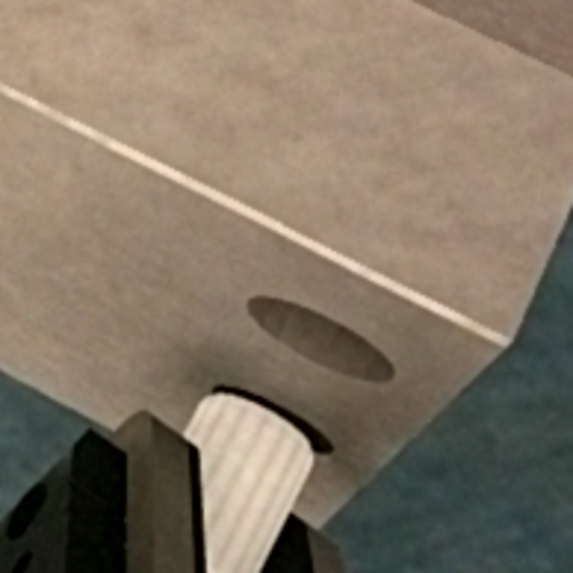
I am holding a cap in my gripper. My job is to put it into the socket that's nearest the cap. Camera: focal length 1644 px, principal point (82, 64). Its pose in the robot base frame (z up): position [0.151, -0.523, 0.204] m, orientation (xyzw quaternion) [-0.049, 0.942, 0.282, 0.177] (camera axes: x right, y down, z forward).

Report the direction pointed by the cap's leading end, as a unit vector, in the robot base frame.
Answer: [-0.18, -0.44, -0.88]
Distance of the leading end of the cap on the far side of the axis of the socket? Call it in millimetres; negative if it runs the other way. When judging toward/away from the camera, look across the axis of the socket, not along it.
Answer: 1.4
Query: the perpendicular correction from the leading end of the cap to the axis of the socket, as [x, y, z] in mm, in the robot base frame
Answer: [-1.2, -0.9, 0.7]
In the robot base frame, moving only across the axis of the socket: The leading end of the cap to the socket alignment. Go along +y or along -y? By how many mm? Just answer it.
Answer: 0.9 mm -y
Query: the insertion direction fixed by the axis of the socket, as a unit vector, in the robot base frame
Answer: [-0.18, -0.47, -0.86]
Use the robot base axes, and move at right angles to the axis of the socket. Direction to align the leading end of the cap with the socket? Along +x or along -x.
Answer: -x
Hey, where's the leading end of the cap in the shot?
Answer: (261, 421)
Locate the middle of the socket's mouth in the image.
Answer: (272, 419)
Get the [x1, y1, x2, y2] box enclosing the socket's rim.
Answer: [212, 385, 334, 454]
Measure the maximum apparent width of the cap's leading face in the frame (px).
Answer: 125
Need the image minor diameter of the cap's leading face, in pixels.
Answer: 32
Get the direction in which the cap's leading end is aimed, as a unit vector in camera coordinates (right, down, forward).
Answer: [0.49, -0.78, 0.39]
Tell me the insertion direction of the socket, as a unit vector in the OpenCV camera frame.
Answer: [0.47, -0.81, 0.36]
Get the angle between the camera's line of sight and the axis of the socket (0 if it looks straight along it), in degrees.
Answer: 77
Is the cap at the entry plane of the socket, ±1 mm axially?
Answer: Yes
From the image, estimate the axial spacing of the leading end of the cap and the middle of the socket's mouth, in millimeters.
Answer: 0.4
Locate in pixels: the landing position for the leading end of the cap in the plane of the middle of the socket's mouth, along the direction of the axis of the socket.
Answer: (263, 418)
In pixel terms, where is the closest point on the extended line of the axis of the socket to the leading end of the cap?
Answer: (270, 423)
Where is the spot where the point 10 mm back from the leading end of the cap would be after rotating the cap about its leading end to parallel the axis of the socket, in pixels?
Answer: (221, 503)
